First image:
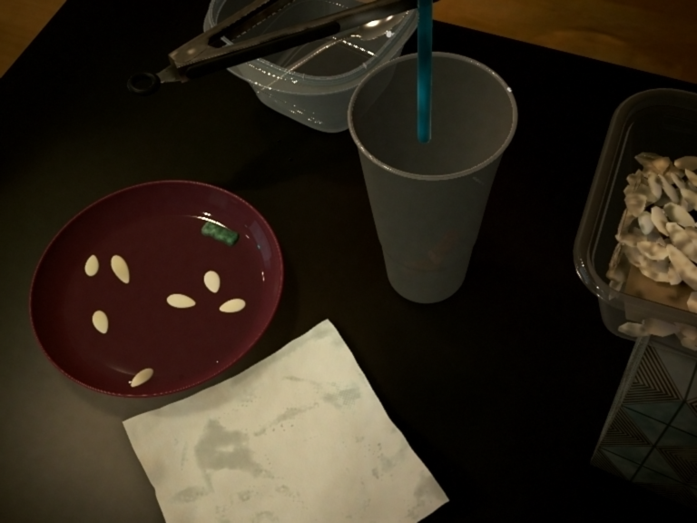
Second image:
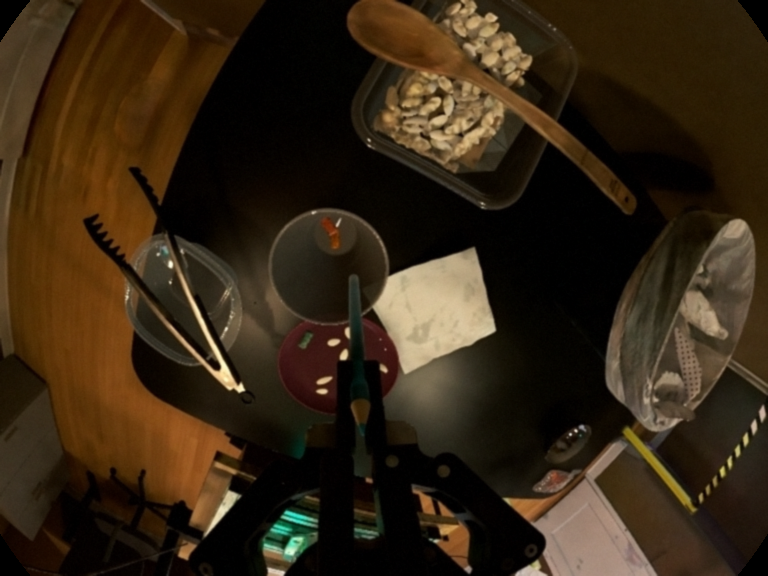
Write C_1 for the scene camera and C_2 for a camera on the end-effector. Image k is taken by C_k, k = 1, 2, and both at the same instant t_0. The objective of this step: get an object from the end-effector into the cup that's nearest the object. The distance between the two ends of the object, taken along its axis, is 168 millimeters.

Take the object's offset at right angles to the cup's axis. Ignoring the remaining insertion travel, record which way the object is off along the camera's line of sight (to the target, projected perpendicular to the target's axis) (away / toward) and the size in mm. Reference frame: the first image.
Toward, 21.5 mm
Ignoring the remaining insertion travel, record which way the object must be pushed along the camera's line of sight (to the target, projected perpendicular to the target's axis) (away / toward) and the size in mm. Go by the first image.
Away, 21.5 mm
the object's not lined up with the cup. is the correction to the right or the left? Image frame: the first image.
to the right
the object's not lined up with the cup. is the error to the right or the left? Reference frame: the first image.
to the left
